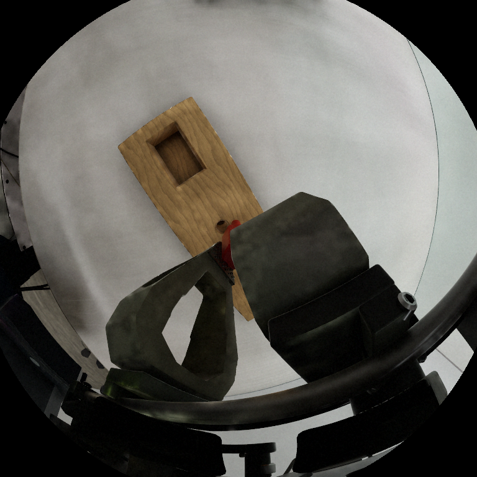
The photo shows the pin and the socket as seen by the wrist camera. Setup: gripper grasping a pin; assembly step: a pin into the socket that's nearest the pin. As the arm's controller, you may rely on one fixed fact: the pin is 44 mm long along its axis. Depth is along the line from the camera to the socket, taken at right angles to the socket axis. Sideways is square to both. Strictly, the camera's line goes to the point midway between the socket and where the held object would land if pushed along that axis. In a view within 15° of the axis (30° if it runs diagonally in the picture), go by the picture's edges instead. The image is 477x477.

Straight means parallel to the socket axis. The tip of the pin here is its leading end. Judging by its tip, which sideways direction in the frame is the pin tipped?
Right
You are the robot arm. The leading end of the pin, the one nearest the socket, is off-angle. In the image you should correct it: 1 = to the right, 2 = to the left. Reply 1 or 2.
2
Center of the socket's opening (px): (222, 226)
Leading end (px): (235, 221)
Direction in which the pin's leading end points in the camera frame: [-0.07, -0.49, 0.87]
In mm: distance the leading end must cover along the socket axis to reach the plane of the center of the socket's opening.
Hard to tell at this size: roughly 0 to 6 mm. A closer look would settle it.
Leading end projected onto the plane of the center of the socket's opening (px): (235, 221)
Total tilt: 13.1°
